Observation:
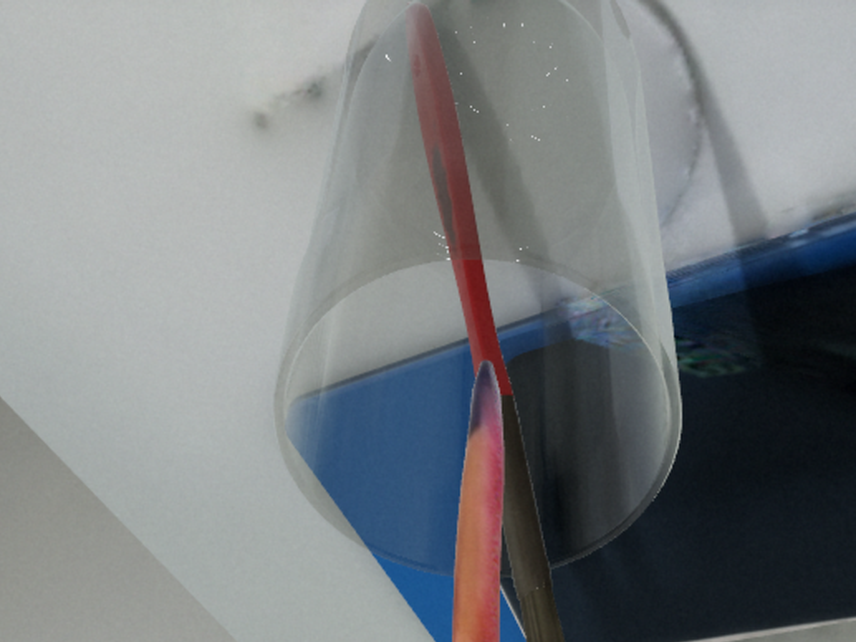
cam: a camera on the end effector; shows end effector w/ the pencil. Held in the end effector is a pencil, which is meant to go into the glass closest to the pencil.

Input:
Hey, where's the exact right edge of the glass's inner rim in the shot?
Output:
(666, 456)
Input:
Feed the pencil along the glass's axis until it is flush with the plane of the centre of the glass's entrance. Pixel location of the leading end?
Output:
(487, 350)
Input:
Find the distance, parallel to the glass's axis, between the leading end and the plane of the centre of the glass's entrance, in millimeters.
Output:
3.5 mm
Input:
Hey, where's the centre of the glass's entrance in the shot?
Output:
(476, 447)
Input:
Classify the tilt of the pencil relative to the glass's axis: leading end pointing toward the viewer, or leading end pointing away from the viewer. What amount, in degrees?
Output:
Toward, 2°
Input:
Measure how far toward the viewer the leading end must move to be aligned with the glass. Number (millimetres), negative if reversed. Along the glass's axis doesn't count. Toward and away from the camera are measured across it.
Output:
-22.5
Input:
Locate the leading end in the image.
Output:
(486, 363)
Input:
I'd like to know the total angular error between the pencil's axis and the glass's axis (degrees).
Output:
2°
